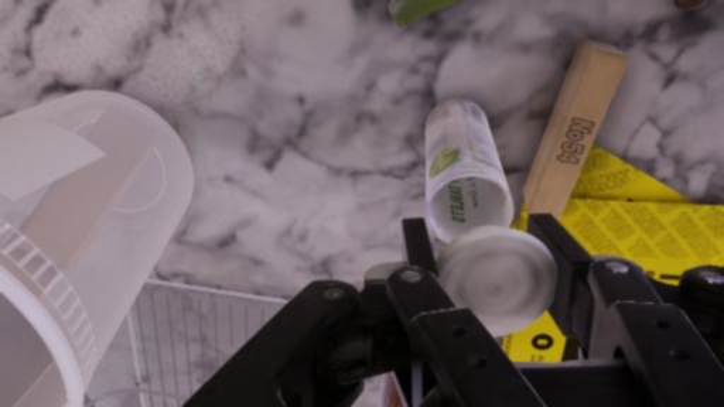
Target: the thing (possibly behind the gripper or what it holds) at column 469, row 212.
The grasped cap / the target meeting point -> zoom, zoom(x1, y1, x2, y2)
zoom(390, 150, 590, 350)
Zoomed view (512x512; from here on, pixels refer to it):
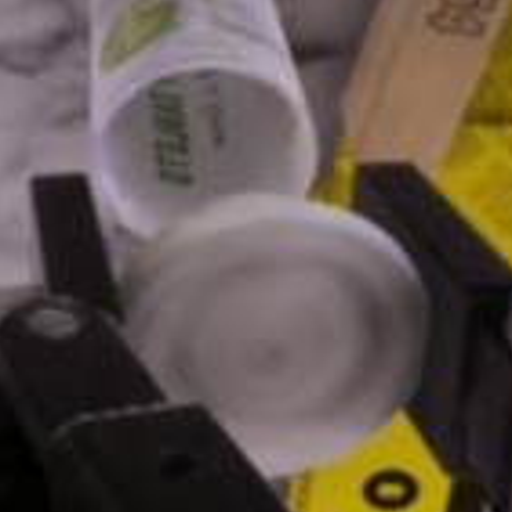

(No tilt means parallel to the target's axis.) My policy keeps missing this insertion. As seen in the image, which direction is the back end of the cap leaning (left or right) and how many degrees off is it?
Right, 6.5 degrees

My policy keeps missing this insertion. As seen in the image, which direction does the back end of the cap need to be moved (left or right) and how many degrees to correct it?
Left, 6.5 degrees

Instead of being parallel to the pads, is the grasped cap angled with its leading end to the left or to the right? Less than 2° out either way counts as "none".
none
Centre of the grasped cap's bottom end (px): x=245, y=297
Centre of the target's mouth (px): x=203, y=160
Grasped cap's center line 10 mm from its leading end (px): x=265, y=350
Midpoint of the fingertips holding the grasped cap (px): x=213, y=238
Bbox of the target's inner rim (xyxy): [98, 68, 308, 246]
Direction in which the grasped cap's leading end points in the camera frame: [-0.01, -0.45, 0.89]
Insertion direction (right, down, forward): [0.10, -0.49, 0.87]
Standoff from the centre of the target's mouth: 32.5 mm
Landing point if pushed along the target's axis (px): x=220, y=155
